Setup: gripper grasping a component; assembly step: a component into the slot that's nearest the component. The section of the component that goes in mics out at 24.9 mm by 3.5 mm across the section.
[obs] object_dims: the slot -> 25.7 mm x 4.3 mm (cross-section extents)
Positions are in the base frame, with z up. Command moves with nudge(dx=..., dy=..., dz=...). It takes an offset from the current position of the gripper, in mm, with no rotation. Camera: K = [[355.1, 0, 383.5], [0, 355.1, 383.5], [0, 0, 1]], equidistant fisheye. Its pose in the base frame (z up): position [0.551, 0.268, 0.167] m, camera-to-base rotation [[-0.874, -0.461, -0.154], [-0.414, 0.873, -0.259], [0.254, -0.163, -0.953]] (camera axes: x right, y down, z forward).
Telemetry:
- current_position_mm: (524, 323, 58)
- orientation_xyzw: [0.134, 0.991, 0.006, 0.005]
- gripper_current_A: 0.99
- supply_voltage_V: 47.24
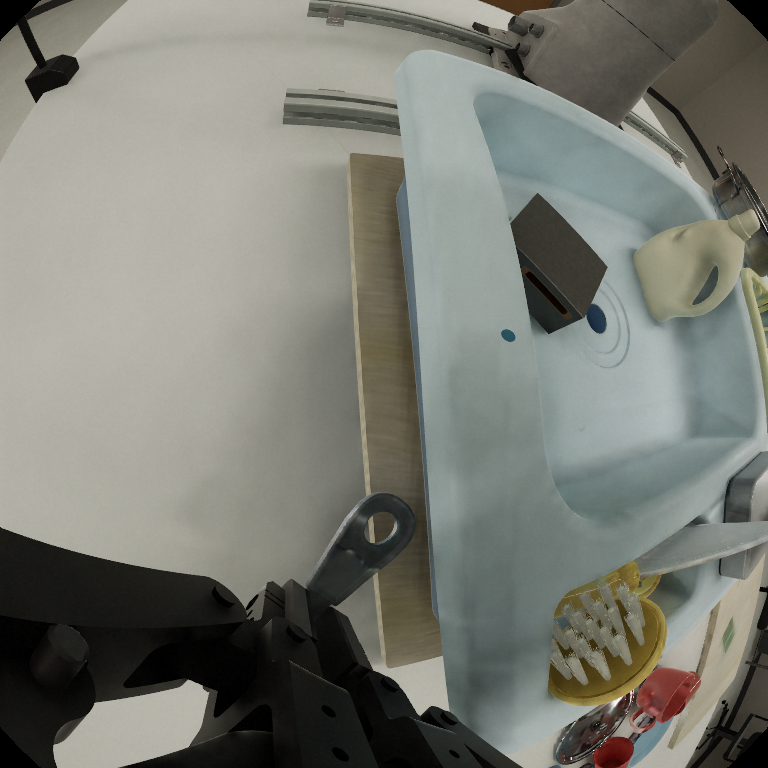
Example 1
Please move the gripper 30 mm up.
nudge(dx=0, dy=0, dz=30)
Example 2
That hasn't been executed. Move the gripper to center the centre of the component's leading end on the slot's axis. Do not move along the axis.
nudge(dx=3, dy=-1, dz=7)
